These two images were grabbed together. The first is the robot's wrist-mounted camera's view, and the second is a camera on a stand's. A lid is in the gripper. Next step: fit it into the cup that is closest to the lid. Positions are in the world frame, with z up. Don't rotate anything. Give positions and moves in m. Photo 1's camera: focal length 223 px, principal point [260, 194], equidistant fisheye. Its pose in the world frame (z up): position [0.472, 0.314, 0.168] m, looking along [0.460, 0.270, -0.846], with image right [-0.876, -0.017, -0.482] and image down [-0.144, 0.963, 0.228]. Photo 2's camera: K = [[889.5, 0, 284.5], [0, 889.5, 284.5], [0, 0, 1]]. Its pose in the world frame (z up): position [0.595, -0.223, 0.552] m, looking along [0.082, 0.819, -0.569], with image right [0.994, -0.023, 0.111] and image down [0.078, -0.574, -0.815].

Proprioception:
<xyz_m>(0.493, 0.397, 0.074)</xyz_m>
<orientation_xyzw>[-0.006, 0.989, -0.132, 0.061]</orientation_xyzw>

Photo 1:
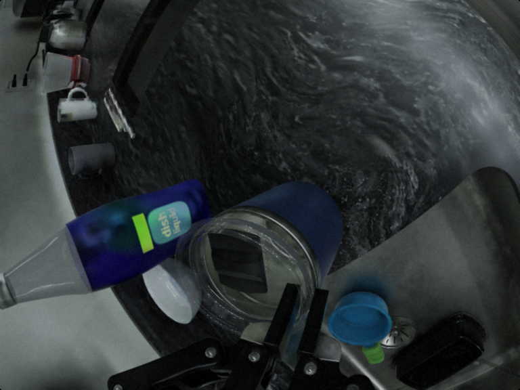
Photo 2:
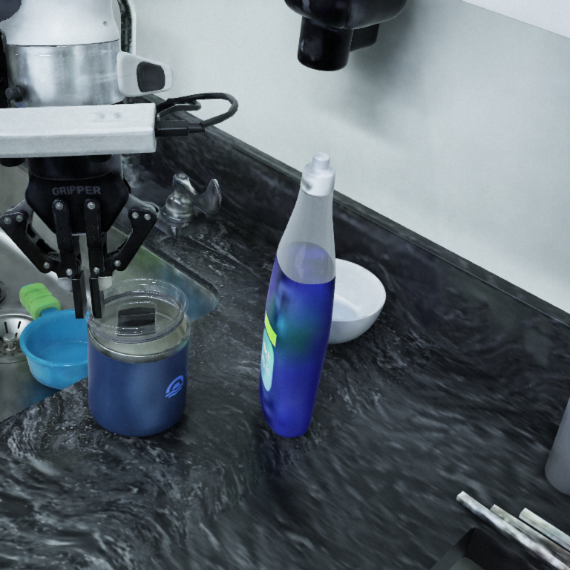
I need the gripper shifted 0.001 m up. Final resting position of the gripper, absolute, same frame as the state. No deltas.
(0.493, 0.397, 0.075)
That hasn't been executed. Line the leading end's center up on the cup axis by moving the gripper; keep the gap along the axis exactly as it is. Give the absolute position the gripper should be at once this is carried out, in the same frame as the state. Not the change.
(0.494, 0.401, 0.074)
